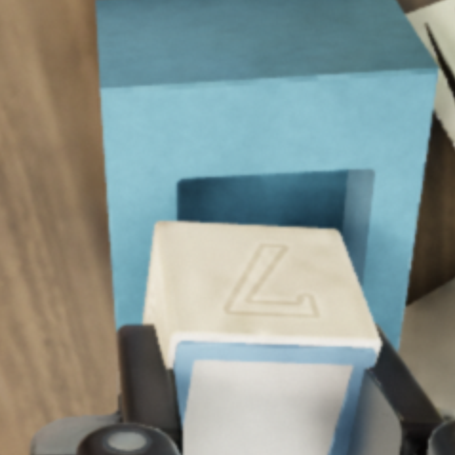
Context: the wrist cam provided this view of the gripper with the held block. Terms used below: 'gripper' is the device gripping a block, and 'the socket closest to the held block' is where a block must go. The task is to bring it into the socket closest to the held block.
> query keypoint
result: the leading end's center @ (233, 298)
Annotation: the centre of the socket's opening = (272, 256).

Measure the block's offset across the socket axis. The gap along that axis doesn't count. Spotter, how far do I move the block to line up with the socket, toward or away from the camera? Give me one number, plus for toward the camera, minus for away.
-2.7 mm
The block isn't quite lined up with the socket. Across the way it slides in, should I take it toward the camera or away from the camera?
away
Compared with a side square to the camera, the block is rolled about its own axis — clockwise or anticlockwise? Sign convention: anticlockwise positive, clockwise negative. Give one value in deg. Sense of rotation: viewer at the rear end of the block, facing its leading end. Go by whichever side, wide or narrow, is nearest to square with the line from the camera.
-19
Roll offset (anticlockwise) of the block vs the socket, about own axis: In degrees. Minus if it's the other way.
-8
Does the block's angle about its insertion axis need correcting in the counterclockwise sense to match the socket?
Yes.
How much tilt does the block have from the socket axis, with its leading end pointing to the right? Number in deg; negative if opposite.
-1
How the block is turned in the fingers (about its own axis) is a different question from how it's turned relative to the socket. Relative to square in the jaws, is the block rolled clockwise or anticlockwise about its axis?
Clockwise
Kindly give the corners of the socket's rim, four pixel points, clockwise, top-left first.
(176, 179), (375, 166), (358, 325), (179, 336)
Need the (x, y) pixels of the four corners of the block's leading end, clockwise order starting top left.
(154, 217), (340, 225), (304, 369), (136, 365)
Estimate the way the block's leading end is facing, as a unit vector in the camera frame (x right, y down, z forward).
[-0.06, -0.62, 0.78]
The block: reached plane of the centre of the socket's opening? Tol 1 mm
No
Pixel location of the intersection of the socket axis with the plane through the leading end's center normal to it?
(283, 299)
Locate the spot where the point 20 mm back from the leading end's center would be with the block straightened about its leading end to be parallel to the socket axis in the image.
(249, 376)
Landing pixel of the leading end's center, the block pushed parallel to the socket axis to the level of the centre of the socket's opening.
(224, 254)
